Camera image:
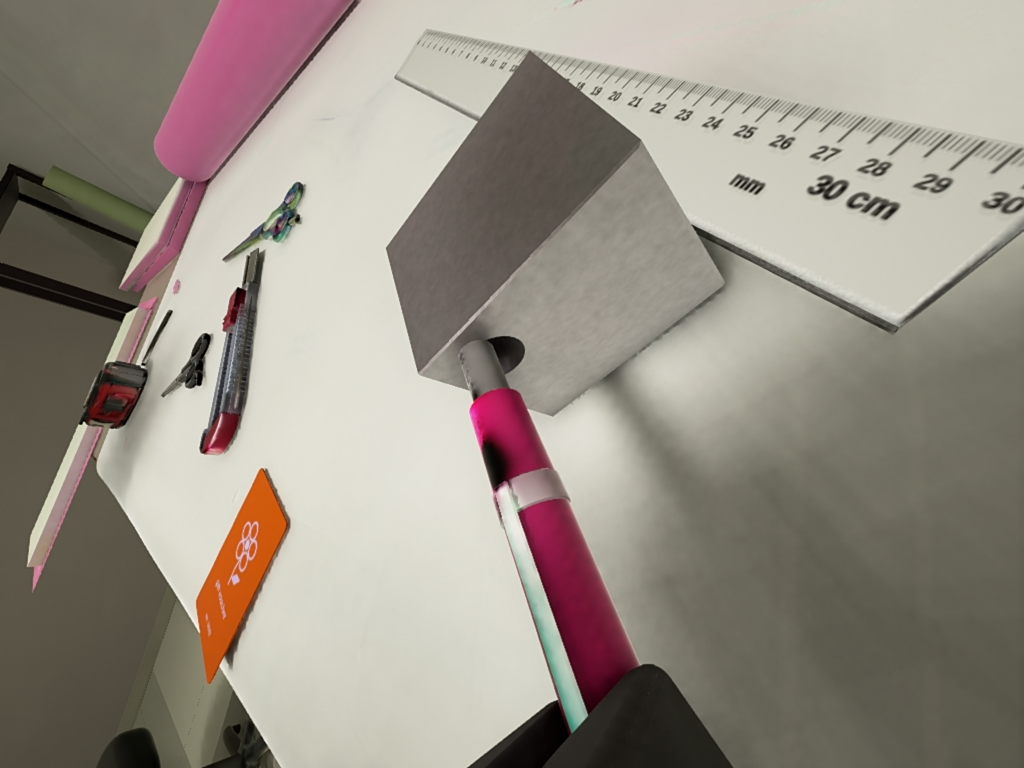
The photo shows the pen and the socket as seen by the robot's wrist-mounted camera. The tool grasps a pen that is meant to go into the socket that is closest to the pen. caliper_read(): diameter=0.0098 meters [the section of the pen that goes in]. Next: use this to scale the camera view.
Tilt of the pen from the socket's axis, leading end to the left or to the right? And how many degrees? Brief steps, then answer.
Leading end at [475, 351]
30 mm back along its center line: [528, 494]
If it were straight, that would be at [530, 495]
The difference has a component of 1.0 px to the left
At about 6.77 px/mm, that's 1.0 / 6.77 = 0.1 mm
Its tail end leans asin(0.1 / 30) = 0° that way
Answer: 0°
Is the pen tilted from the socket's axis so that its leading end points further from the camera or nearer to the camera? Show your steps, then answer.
If it were straight, the pen would be seen about 50° from end-on
It's seen about 48° from end-on
Its tail end leans 50 - 48 = 2° nearer to the camera, so its leading end points further from the camera
Answer: further
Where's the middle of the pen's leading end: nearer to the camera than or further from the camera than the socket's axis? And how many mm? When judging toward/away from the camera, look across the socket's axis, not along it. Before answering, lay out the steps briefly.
Leading end at [475, 351], socket at [495, 358]
Gap along the axis ≈ 0.2 mm
Pushed straight in, it lands at [475, 350]
Its miss has a component of 15.2 px nearer to the camera
Scale that way ≈ 3.2 px/mm
Offset = 15.2 / 3.2 = 4.7 mm
Answer: nearer, 4.7 mm
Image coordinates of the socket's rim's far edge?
[501, 376]
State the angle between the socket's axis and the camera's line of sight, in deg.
52°
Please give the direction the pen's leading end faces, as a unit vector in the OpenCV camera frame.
[-0.32, -0.75, 0.58]
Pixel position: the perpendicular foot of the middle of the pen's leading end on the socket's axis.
[495, 359]
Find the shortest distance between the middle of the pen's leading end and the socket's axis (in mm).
5.7 mm
